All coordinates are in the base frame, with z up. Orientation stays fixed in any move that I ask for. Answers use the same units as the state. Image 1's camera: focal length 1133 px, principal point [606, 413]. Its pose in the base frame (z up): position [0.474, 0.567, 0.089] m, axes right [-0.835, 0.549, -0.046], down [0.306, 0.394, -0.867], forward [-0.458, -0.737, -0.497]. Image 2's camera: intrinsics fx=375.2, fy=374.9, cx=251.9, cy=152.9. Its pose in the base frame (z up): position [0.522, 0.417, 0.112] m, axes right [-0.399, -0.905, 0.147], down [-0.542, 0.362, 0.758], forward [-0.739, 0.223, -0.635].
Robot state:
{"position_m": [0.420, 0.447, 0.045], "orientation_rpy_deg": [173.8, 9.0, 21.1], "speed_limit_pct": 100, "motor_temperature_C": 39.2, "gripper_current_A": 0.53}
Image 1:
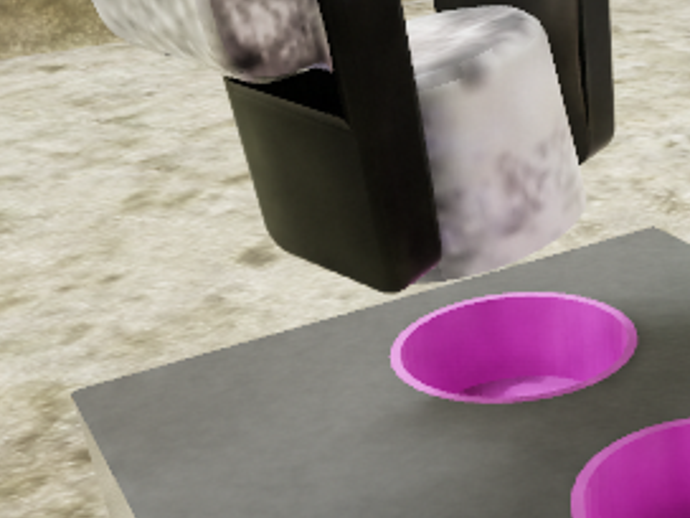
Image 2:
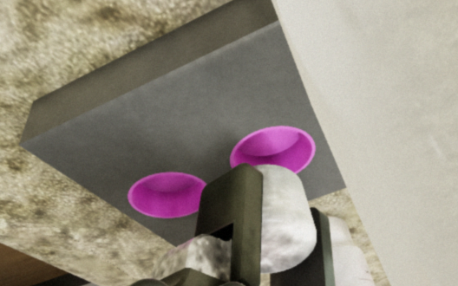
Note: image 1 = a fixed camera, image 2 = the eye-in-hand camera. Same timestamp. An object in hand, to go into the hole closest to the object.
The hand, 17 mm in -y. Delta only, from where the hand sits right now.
[0.000, -0.017, 0.000]
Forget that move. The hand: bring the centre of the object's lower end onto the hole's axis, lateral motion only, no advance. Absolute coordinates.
[0.413, 0.442, 0.045]
